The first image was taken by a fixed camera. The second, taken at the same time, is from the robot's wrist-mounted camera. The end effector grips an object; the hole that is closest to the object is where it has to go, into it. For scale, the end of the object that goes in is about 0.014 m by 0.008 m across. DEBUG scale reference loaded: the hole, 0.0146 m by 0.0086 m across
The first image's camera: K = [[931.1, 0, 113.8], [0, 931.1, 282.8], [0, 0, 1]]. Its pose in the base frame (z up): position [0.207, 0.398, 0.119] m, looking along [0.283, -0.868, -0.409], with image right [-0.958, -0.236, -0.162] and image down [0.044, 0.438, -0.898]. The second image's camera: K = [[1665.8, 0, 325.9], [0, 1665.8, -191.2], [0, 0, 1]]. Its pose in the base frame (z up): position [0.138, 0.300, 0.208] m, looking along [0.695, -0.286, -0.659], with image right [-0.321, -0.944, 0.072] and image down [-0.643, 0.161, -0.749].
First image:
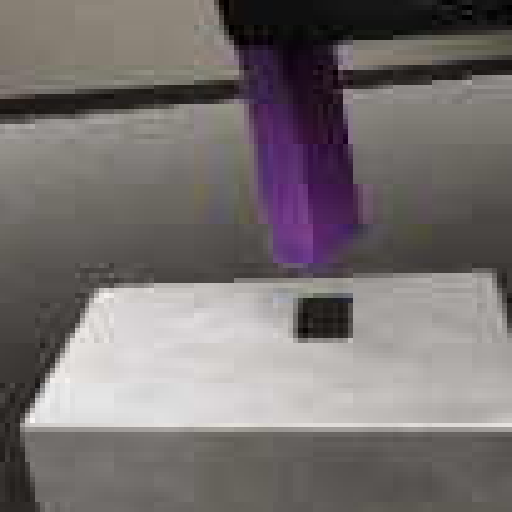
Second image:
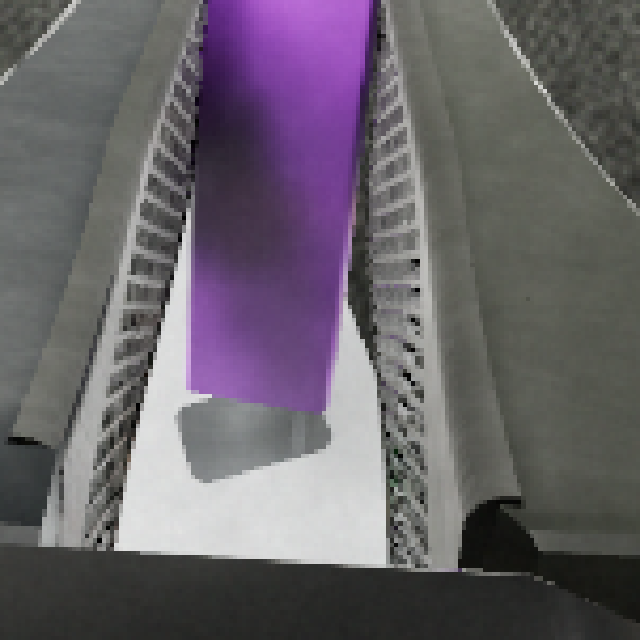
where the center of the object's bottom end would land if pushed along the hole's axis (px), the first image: (324, 316)
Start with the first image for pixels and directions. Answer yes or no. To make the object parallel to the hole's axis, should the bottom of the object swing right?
no
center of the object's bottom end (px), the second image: (261, 373)
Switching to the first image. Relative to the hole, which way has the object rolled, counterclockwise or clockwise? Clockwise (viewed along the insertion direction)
clockwise
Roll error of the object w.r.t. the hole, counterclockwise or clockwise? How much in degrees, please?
clockwise, 27°
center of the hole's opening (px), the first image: (322, 317)
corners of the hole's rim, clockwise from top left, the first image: (297, 296), (352, 294), (351, 339), (290, 341)
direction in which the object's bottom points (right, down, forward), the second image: [-0.07, 0.80, 0.59]
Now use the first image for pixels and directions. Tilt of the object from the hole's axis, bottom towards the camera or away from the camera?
towards
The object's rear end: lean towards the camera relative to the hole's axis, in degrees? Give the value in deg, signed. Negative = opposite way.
-2
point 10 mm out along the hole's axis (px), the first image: (318, 257)
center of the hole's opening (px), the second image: (253, 427)
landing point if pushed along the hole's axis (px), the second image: (256, 429)
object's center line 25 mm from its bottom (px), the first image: (292, 87)
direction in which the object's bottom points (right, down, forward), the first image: [0.23, 0.90, 0.36]
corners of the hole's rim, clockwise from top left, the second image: (172, 408), (308, 371), (335, 446), (194, 487)
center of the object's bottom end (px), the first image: (319, 252)
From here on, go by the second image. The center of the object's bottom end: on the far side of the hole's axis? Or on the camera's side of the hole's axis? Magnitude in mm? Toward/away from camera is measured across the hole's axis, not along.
0 mm
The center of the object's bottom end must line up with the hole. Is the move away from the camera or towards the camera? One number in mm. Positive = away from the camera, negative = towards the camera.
0
